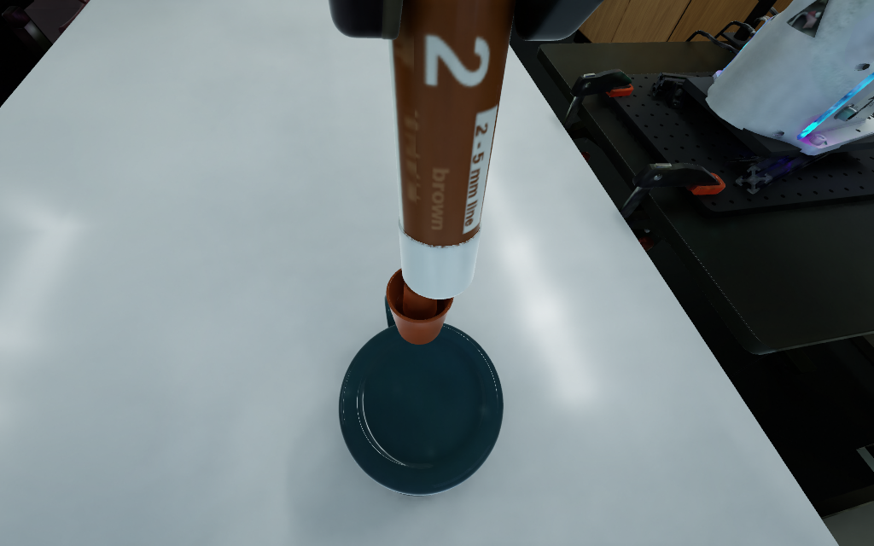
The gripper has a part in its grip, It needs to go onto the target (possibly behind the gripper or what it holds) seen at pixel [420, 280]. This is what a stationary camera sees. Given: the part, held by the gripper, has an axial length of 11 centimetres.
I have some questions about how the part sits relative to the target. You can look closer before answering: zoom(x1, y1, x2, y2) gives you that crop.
zoom(380, 190, 530, 340)
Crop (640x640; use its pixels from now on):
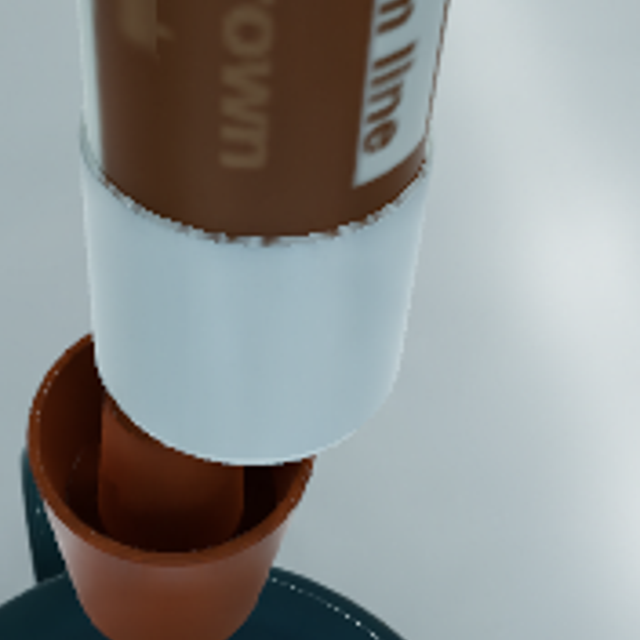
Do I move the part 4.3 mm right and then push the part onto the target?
No. That move goes the wrong way. Swing the part's top 11° to the near side, pivoting on its bottom. Move the part 4.3 mm left. Then guide it straight on.
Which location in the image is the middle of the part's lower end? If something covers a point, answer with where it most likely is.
[247, 353]
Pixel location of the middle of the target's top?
[173, 386]
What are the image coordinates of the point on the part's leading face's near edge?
[240, 473]
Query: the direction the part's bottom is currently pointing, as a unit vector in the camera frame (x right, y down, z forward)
[-0.03, 0.68, 0.73]
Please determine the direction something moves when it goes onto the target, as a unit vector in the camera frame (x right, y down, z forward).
[-0.06, 0.53, 0.84]
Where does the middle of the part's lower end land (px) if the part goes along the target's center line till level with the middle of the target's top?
[242, 394]
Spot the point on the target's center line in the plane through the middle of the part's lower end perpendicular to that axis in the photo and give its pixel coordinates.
[174, 345]
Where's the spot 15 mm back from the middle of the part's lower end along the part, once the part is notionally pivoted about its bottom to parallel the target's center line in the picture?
[265, 192]
